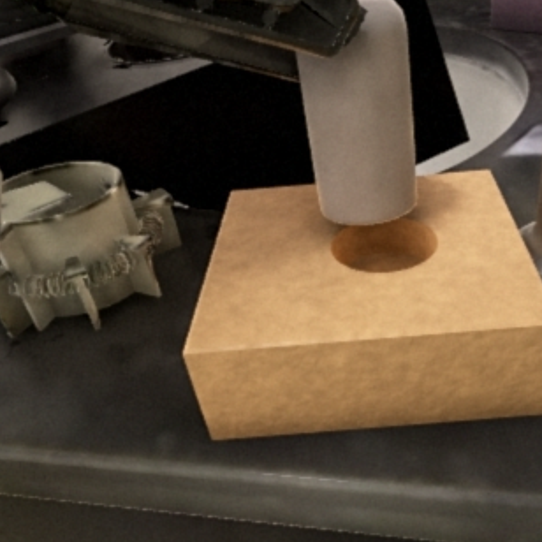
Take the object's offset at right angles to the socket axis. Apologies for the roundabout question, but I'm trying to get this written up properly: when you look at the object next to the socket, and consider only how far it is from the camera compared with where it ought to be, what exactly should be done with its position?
Move it closer to the camera
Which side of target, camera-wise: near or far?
Far.
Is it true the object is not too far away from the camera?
No
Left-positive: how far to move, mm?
-3.6 mm
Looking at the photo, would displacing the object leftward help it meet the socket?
No
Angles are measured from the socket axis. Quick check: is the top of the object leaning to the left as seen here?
Yes.
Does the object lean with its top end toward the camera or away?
away
